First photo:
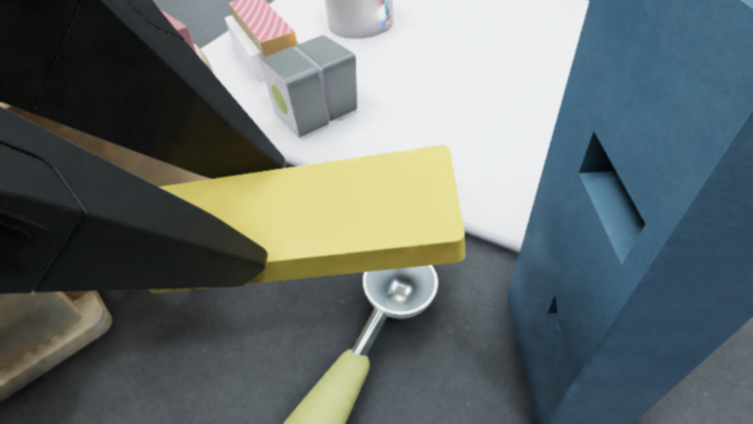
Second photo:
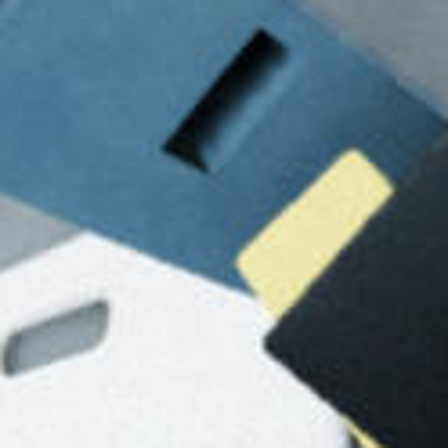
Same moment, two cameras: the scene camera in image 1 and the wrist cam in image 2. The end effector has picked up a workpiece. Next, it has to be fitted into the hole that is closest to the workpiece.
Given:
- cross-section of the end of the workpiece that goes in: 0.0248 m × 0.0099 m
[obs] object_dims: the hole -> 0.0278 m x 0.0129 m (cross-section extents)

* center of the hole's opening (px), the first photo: (607, 194)
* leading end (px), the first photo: (458, 201)
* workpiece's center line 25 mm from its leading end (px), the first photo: (347, 215)
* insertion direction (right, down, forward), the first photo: [1.00, -0.06, -0.04]
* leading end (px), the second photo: (308, 214)
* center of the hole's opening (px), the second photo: (234, 104)
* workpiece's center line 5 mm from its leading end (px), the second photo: (325, 236)
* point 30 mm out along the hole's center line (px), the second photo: (305, 206)
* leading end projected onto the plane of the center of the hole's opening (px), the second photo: (231, 105)
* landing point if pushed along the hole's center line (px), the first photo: (607, 192)
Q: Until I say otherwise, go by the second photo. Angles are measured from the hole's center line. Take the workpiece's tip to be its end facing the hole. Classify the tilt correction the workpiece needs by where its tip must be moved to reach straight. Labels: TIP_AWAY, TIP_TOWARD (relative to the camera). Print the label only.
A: TIP_AWAY
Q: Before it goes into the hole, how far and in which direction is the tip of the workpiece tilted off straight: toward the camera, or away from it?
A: 7.0° toward the camera
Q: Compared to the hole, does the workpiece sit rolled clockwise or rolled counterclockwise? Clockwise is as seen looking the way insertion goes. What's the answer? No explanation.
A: clockwise
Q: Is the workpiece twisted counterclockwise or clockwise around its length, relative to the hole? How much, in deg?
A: 9.9° clockwise
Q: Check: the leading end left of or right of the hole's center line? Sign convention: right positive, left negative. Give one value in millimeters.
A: 0
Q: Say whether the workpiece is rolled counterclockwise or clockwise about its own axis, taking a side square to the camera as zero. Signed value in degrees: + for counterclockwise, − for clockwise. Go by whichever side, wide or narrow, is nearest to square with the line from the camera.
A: +8.8
